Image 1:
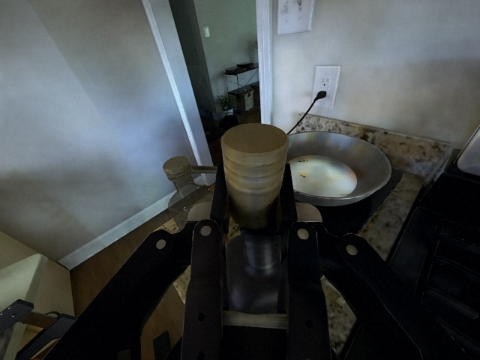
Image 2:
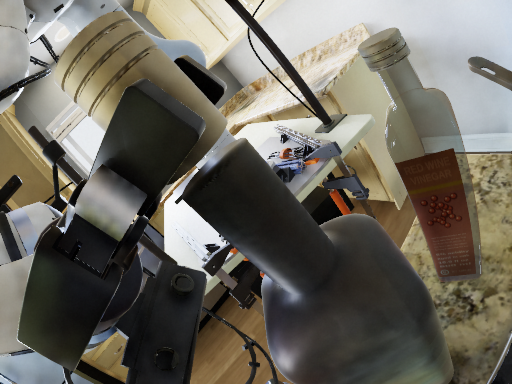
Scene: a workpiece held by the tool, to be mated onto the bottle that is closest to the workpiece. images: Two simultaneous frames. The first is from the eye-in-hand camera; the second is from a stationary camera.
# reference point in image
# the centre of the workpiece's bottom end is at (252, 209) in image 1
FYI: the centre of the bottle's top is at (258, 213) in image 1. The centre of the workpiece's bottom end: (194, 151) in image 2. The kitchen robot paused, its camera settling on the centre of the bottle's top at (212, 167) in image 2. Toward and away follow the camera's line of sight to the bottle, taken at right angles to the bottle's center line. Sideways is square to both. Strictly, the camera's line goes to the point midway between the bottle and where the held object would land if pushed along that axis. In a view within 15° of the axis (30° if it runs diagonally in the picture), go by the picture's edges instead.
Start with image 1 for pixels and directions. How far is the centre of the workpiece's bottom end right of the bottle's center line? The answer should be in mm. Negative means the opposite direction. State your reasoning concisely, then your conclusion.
Lower end at (252, 209), bottle at (258, 213)
Gap along the axis ≈ 7.5 mm
Pushed straight on, it lands at (253, 216)
Its miss has a component of 4.5 px left
Scale that way ≈ 1.48 px/mm
Offset = 4.5 / 1.48 = 3.0 mm
Answer: -3.0
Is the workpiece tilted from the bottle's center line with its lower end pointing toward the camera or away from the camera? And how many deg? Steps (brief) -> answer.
If it were straight, the workpiece would be seen about 40° from end-on
It's seen about 40° from end-on
Its upper end leans 40 - 40 = 0°
Answer: 0°
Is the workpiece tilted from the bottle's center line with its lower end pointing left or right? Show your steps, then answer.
Lower end at (252, 209)
50 mm back along its center line: (254, 138)
If it were straight, that would be at (244, 138)
The difference has a component of 9.9 px right
At about 2.18 px/mm, that's 9.9 / 2.18 = 4.5 mm
Its upper end leans asin(4.5 / 50) = 5° that way, so its lower end points left
Answer: Left
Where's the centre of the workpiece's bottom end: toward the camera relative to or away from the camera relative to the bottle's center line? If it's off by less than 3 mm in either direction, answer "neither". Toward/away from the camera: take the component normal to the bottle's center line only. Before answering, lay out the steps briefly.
Image 1: lower end at (252, 209), bottle at (258, 213)
Image 2: lower end at (194, 151), bottle at (212, 167)
Let g be the gap along the axis, d the offset away from image 1's camera, and s the offset to the right in image 1
s ≈ -3.0 mm
In image 1 it looks 2.9 mm out along the axis: 0.63 g + 0.78 d + 0.02 s = 2.9
In image 2 it looks 8.2 mm out along the axis: 0.98 g - 0.1 d - 0.19 s = 8.2
Solving: g = 7.6 mm, d = -2.3 mm
Answer: neither
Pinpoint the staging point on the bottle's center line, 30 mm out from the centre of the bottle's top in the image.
(255, 179)
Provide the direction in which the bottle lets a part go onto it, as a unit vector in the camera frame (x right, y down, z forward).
[0.12, 0.76, 0.64]
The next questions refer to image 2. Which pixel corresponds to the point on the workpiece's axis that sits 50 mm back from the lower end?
(90, 48)
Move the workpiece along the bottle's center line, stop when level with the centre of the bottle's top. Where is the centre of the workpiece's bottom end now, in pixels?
(209, 166)
